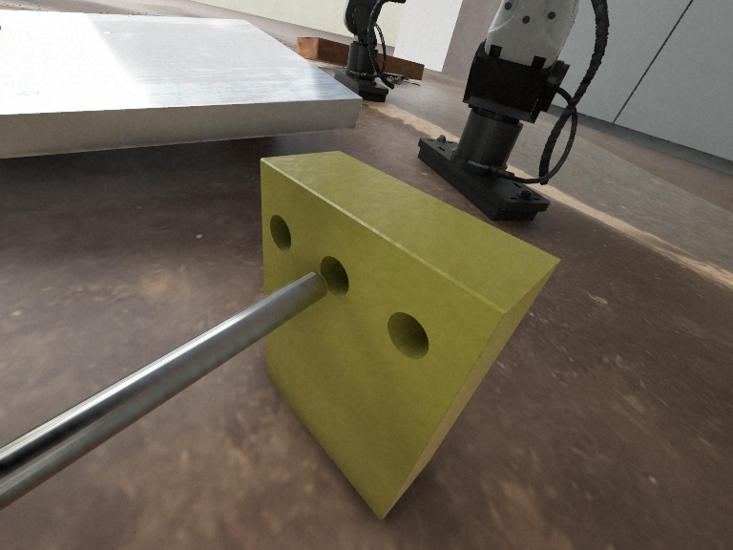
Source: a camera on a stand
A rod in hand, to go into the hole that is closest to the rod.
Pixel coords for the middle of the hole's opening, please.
[334, 276]
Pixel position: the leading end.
[319, 282]
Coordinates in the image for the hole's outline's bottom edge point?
[342, 296]
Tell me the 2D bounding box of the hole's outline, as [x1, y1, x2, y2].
[320, 256, 348, 297]
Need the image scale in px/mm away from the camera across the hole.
2.1
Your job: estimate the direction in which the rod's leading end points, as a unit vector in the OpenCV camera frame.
[0.63, -0.43, 0.64]
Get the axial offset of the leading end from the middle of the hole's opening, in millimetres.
4.8 mm
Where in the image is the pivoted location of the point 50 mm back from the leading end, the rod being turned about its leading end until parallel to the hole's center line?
[57, 395]
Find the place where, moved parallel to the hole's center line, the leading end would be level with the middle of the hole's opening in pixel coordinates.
[334, 276]
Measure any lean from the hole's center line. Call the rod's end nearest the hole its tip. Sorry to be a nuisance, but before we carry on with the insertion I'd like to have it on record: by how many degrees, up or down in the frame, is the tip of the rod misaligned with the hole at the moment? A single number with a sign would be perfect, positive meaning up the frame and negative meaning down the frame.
+7°
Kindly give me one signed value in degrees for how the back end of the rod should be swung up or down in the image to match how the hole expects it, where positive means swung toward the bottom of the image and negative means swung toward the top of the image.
-7°
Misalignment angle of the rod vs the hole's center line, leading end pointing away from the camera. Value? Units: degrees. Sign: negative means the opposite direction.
1
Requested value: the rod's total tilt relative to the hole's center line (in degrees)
7°
